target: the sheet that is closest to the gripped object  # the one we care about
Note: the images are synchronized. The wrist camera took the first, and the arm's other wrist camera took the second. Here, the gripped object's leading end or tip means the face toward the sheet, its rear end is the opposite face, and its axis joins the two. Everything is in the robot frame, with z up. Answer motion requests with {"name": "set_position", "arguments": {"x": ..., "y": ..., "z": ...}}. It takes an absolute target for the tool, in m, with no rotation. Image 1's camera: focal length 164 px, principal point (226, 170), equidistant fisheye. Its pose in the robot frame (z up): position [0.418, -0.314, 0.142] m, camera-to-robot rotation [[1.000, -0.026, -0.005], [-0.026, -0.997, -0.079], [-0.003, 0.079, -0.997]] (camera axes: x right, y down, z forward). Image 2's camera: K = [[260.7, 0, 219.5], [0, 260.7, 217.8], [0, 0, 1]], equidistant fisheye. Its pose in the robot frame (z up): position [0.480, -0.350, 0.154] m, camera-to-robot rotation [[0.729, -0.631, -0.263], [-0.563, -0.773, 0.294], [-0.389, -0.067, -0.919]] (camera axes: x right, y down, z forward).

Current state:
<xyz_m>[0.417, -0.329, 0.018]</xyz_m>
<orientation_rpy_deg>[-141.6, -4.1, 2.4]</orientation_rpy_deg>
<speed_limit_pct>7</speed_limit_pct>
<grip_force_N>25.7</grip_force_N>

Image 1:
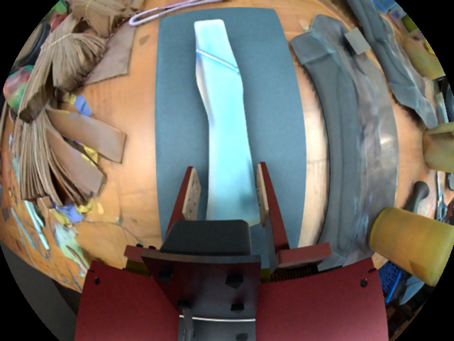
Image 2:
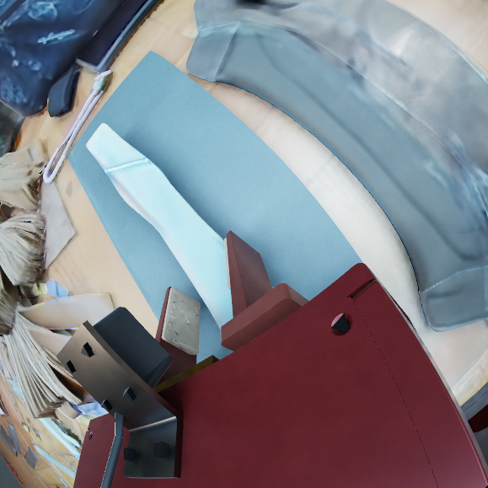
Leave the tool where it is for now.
{"name": "set_position", "arguments": {"x": 0.417, "y": -0.329, "z": 0.018}}
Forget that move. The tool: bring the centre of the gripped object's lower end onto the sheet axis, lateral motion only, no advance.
{"name": "set_position", "arguments": {"x": 0.415, "y": -0.346, "z": 0.018}}
